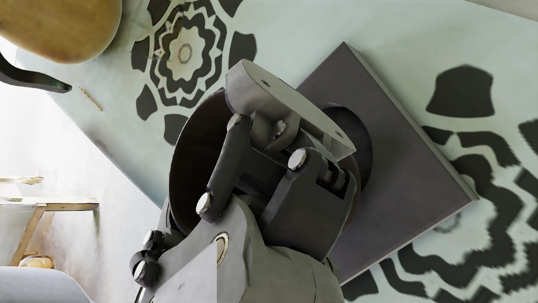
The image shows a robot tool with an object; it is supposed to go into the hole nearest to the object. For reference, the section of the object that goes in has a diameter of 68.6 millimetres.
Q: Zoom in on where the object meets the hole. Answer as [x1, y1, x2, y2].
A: [150, 13, 440, 303]
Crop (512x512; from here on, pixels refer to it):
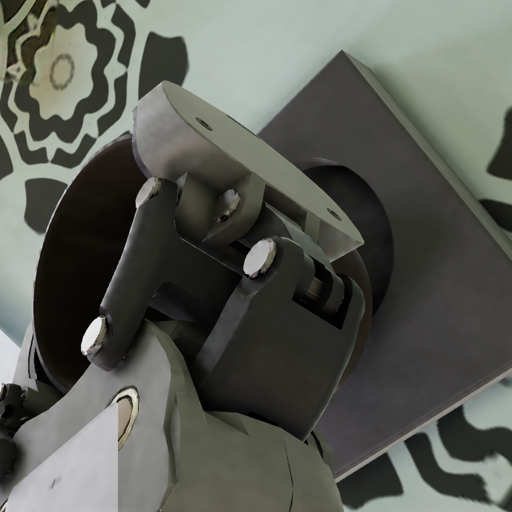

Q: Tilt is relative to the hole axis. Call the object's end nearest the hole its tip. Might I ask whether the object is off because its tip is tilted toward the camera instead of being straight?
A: Yes

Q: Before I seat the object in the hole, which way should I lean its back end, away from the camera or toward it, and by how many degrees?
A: Toward the camera, by 11.3 degrees.

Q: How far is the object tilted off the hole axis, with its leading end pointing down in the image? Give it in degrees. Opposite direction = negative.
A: 10.6

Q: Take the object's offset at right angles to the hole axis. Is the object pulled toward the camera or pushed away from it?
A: pulled

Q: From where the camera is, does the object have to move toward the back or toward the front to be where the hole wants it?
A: back
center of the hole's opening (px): [299, 254]
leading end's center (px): [295, 315]
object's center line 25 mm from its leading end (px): [245, 301]
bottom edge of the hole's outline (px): [296, 352]
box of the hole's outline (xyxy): [220, 157, 393, 353]
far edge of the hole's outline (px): [220, 253]
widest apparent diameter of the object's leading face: 187 px
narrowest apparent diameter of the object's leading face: 142 px
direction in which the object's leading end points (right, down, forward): [0.72, 0.25, 0.65]
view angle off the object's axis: 41.0 degrees
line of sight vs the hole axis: 29.1 degrees
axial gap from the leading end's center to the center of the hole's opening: 0.92 cm
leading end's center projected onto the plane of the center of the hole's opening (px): [308, 315]
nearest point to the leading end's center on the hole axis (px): [286, 253]
